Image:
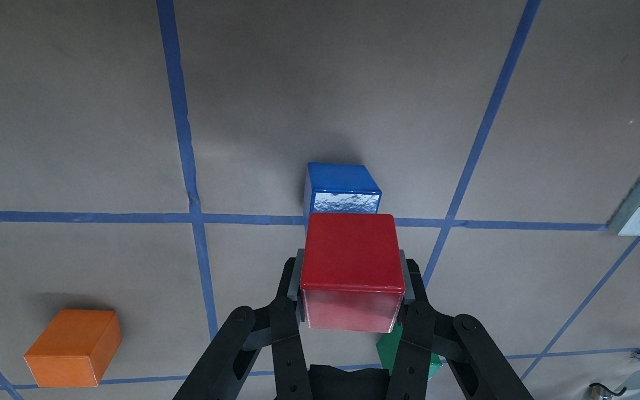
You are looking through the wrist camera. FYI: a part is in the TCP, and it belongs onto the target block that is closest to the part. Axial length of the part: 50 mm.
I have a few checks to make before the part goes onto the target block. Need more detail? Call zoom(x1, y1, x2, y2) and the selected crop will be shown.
zoom(250, 110, 460, 320)
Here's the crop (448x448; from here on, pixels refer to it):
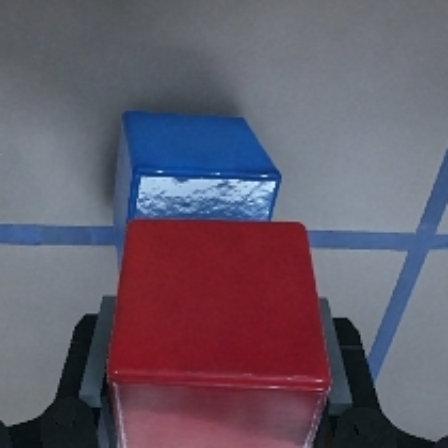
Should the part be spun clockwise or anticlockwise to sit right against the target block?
clockwise
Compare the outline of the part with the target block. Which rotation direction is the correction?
Clockwise
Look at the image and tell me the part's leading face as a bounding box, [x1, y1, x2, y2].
[127, 214, 305, 321]
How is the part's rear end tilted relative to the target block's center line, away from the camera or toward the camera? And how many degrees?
10° away
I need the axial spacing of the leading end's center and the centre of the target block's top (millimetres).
22
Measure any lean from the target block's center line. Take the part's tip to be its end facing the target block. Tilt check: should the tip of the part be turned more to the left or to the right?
left
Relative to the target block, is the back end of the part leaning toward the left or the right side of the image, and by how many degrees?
Toward the left side, 14 degrees
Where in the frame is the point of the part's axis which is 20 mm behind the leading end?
(213, 328)
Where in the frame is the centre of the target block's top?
(199, 236)
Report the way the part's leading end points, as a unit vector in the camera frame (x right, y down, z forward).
[0.07, -0.68, 0.73]
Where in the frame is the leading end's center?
(213, 272)
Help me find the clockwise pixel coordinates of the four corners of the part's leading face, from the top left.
(127, 214), (305, 218), (285, 321), (137, 316)
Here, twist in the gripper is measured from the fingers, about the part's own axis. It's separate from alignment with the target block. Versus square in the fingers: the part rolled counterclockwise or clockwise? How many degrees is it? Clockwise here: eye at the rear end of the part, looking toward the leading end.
3° clockwise
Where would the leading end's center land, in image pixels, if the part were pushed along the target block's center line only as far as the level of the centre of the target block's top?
(199, 231)
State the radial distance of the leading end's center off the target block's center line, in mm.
2
